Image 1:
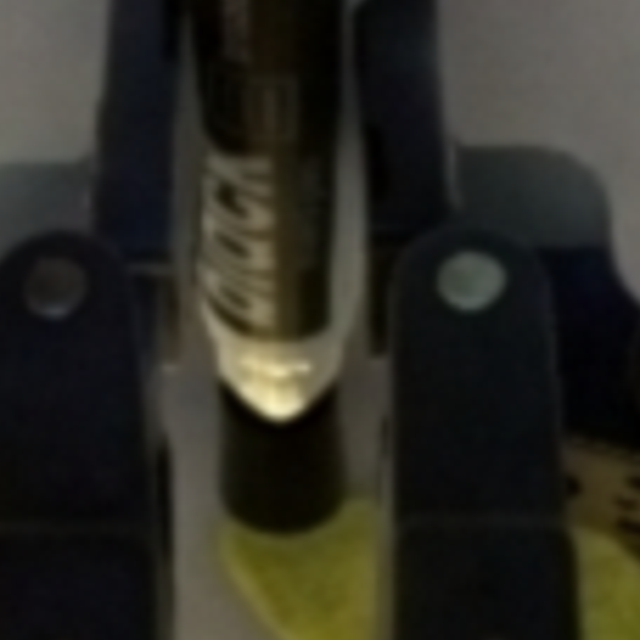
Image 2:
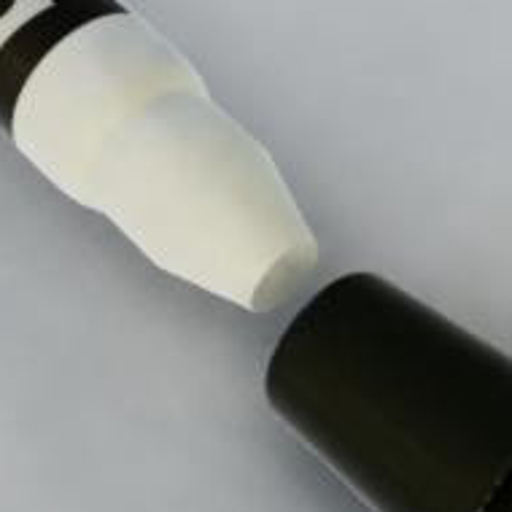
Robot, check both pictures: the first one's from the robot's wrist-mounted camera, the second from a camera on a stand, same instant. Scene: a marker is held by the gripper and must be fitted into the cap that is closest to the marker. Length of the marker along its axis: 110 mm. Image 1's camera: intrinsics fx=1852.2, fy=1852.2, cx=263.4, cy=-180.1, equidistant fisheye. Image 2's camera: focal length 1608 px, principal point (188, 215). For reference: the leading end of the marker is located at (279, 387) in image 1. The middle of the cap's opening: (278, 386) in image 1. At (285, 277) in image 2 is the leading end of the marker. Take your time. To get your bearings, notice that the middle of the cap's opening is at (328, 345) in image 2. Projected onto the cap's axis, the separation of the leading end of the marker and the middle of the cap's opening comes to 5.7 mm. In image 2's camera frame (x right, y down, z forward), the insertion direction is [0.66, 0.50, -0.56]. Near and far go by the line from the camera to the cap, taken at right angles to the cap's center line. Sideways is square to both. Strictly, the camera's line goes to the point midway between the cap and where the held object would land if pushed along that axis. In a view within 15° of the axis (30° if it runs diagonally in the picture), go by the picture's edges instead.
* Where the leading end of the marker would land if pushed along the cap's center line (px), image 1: (280, 412)
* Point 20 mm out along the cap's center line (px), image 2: (178, 229)
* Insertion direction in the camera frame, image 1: [0.03, 0.79, 0.61]
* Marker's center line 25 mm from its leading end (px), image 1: (278, 289)
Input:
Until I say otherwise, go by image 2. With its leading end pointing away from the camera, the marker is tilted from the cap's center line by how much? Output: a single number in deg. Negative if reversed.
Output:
7
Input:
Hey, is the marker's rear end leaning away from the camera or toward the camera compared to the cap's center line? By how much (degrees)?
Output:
Toward, 7 deg
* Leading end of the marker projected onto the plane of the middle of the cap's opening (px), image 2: (331, 312)
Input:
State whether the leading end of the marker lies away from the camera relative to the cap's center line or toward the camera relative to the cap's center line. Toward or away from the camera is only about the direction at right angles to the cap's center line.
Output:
Toward
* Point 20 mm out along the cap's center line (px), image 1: (274, 289)
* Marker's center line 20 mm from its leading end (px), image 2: (141, 141)
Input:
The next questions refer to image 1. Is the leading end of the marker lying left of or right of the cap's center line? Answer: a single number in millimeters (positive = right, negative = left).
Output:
0.1
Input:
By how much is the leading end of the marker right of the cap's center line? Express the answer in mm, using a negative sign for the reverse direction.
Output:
0.1
